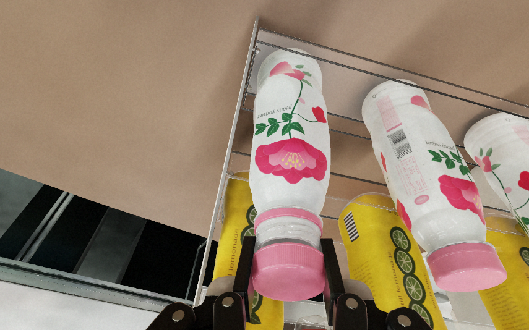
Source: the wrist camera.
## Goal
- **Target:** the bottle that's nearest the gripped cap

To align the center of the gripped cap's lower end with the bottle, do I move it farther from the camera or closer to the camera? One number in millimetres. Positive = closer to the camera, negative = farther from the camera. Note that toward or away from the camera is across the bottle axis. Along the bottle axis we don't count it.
-0.1
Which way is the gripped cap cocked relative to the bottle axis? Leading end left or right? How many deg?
left, 1°
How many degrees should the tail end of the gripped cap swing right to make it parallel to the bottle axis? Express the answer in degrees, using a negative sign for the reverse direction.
-1
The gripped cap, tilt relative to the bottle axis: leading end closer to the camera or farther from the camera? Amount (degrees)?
farther, 6°
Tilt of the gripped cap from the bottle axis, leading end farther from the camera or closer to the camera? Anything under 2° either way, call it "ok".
farther
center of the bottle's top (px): x=287, y=251
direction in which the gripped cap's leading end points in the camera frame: [0.03, -0.63, 0.77]
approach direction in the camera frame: [0.04, -0.71, 0.70]
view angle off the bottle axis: 65°
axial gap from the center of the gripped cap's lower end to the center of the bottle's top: 7.0 mm
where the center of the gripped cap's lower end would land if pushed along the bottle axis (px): x=288, y=251
